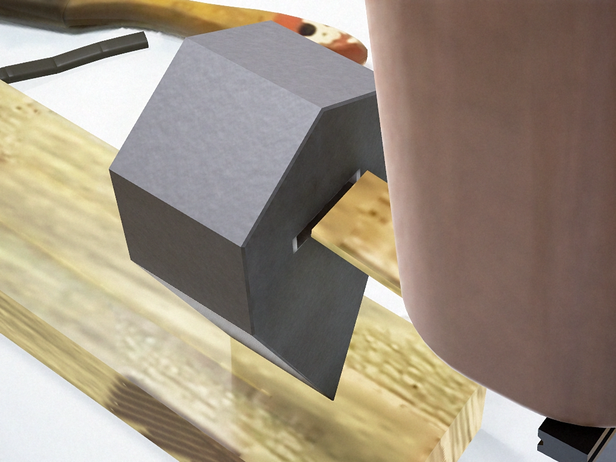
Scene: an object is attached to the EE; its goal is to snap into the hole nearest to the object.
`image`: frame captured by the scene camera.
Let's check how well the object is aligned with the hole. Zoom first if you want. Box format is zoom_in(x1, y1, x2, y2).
zoom_in(230, 130, 400, 300)
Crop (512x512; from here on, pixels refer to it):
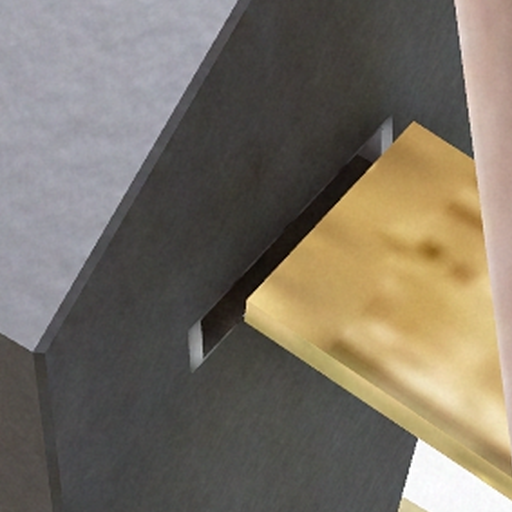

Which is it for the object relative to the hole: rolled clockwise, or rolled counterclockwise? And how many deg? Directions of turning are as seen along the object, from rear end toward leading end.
0.8 degrees counterclockwise

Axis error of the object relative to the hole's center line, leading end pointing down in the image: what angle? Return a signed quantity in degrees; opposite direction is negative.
-4.2

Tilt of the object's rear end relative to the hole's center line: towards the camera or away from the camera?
Away

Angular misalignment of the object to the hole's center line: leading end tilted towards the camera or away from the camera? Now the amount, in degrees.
6.0 degrees towards

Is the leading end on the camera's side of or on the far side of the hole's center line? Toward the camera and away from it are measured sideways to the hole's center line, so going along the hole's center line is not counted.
Camera's side

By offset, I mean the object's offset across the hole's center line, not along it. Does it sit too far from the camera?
No.

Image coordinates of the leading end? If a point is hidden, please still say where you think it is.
[330, 219]

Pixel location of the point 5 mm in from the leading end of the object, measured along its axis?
[381, 253]

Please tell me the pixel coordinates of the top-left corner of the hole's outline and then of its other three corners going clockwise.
[381, 127], [381, 167], [203, 358], [200, 320]

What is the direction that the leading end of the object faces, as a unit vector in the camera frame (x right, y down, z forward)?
[-0.79, -0.53, 0.29]

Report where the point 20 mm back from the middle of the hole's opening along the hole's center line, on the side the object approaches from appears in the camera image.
[502, 358]

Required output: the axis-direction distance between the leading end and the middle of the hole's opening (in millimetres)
2.2

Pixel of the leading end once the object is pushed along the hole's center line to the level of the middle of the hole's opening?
[307, 207]
